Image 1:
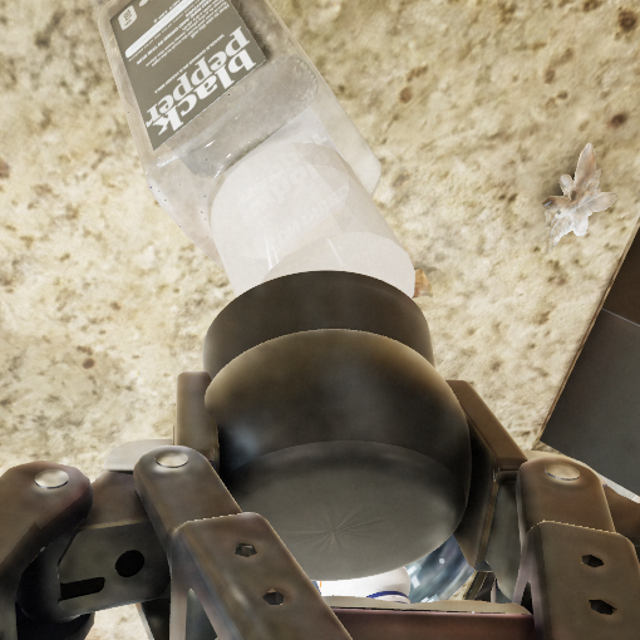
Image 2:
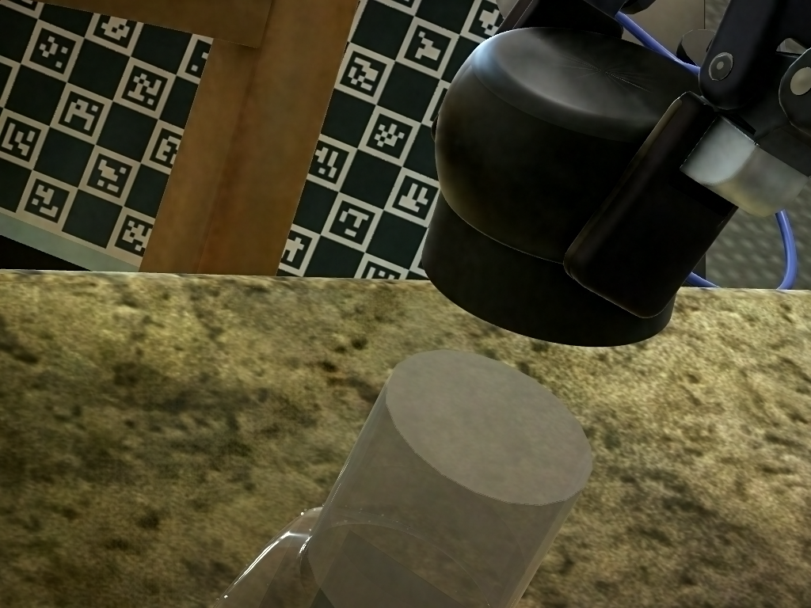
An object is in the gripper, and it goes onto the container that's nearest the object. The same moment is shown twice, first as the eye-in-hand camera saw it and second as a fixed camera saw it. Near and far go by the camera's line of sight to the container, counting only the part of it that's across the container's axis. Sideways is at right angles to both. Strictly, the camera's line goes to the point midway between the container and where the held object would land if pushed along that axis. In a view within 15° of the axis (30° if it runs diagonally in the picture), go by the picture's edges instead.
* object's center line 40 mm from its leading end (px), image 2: (597, 88)
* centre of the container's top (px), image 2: (490, 424)
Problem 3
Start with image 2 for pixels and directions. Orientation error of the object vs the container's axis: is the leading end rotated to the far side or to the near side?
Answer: near side
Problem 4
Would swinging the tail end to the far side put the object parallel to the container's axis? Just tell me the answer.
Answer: no
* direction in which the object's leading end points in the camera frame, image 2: [-0.21, 0.87, 0.45]
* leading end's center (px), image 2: (546, 283)
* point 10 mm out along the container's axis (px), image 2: (511, 385)
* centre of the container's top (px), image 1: (331, 304)
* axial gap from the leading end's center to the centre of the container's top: 23.7 mm
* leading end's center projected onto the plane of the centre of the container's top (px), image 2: (496, 377)
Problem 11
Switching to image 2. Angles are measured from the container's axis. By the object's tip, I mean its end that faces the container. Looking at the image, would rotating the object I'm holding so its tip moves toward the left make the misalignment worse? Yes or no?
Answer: No
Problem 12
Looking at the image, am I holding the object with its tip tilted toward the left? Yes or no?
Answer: No
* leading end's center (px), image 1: (313, 352)
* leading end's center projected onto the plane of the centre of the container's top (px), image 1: (282, 284)
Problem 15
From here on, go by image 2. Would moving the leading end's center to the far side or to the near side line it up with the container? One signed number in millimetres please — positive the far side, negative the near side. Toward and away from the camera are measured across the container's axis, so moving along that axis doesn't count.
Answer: -15.0
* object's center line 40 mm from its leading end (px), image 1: (331, 515)
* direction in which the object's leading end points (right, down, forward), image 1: [0.03, -0.76, 0.65]
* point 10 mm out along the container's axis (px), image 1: (345, 331)
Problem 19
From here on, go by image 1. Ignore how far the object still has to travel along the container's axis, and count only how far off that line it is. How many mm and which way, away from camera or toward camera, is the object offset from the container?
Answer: 13.0 mm toward the camera.
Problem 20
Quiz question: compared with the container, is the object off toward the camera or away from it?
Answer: Toward it
